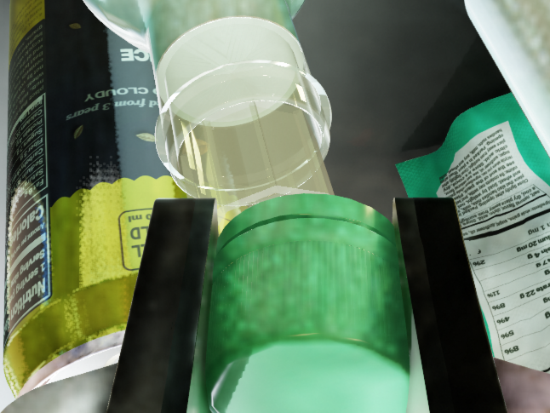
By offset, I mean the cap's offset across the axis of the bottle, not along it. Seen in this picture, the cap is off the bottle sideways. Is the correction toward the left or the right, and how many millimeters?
Toward the left, 4.1 mm
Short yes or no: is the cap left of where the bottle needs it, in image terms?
No
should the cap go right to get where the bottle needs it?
no
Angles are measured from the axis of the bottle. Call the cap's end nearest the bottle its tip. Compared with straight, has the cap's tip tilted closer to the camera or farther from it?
Farther from the camera.
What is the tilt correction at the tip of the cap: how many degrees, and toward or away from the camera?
6° toward the camera
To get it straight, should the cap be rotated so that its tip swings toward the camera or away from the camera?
Toward the camera
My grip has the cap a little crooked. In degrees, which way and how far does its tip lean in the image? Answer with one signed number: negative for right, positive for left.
-12°
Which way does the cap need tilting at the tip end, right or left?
Left
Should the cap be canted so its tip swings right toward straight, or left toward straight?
Left
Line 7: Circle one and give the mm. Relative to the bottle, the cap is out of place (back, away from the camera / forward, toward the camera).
Forward, toward the camera, 1.3 mm
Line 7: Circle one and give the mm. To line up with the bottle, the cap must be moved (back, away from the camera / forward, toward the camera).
Back, away from the camera, 1.3 mm
